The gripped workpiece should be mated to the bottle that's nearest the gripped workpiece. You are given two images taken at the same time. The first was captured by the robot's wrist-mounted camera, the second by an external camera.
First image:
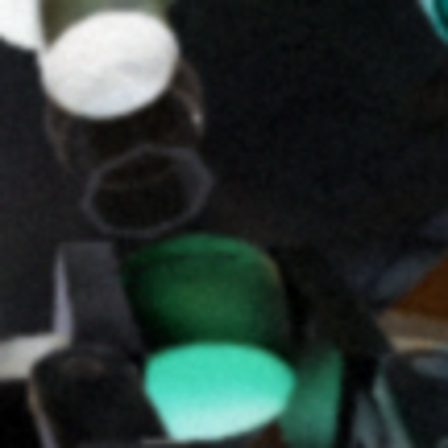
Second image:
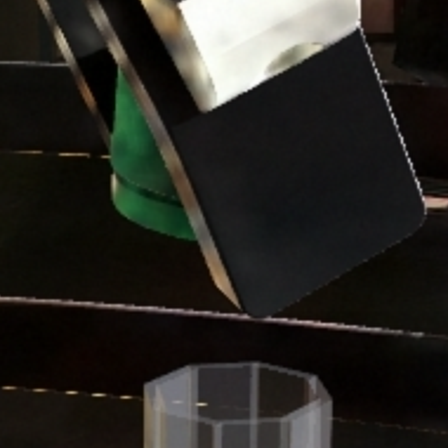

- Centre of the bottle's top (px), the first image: (145, 193)
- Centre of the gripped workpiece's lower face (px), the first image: (189, 291)
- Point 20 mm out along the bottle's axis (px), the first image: (174, 292)
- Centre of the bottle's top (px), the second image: (238, 392)
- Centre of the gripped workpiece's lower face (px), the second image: (230, 205)
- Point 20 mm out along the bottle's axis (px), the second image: (241, 213)
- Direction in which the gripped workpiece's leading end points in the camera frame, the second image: [-0.10, 0.94, 0.31]
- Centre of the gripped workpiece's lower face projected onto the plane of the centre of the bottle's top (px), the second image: (227, 386)
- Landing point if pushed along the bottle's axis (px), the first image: (159, 190)

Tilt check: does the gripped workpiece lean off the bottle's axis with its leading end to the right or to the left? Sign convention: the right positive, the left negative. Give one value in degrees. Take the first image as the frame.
7

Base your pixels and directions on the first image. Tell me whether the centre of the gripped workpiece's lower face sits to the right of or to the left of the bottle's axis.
Right

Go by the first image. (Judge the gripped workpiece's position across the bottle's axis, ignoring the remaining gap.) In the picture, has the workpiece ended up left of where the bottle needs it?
No
